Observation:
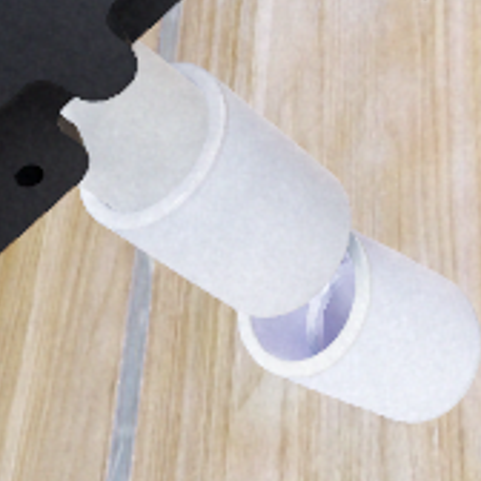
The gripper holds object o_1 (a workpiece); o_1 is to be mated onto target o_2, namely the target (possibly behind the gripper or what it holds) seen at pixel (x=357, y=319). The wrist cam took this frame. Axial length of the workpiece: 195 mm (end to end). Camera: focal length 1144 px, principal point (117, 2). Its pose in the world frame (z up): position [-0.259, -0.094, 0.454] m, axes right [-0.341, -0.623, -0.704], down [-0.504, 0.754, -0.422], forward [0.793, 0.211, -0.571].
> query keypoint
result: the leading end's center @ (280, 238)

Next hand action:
Swing the workpiece's rear end 7° down in the image, pivoting on its leading end. Shift the workpiece 8.4 mm down in the image and 1.7 mm towards the camera. Then guide it straight on.
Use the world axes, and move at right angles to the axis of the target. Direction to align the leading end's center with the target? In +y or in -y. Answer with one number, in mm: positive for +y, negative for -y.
6.9
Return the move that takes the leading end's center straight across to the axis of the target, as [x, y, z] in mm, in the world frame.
[-5.1, 6.9, 0.0]
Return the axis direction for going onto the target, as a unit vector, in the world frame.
[0.00, 0.00, -1.00]
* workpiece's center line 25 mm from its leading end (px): (207, 185)
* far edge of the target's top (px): (312, 297)
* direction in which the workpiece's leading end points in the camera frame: [0.64, 0.52, 0.57]
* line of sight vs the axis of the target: 38°
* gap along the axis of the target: 29.9 mm
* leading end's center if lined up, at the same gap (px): (269, 279)
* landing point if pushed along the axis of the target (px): (366, 280)
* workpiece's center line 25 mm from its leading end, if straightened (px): (199, 198)
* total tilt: 7°
